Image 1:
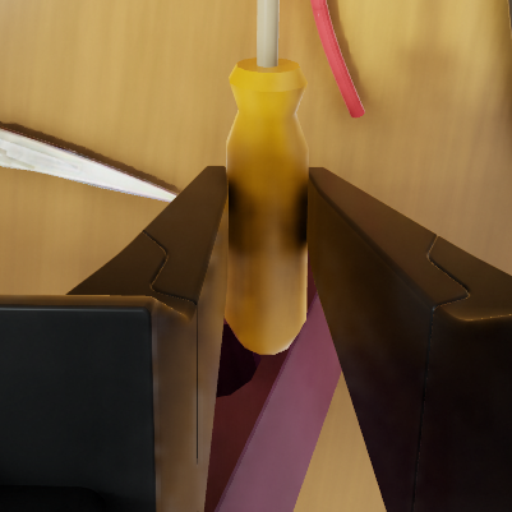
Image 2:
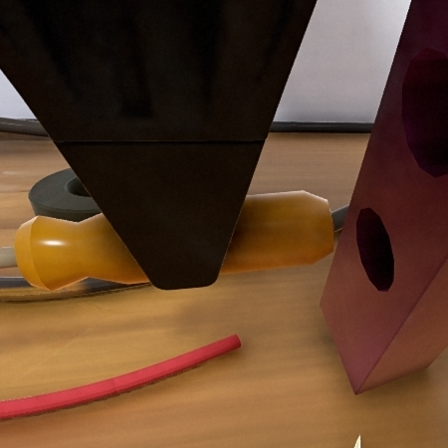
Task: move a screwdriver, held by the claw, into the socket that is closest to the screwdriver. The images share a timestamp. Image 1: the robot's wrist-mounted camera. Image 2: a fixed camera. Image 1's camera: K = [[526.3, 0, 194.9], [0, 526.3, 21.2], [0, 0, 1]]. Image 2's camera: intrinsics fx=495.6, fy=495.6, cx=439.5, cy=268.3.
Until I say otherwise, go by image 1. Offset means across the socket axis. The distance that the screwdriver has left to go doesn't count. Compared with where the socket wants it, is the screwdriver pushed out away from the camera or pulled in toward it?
Pulled in

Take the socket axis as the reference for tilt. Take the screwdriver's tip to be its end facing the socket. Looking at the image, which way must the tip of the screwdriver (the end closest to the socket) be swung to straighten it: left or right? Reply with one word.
right

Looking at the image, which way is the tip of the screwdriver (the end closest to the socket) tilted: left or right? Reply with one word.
left

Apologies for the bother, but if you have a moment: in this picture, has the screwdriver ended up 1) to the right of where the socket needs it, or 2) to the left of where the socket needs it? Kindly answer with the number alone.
1

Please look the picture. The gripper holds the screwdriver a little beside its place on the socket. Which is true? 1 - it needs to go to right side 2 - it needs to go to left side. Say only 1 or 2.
2

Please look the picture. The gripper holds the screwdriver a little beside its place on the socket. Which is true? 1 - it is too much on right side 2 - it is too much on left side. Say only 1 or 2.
1
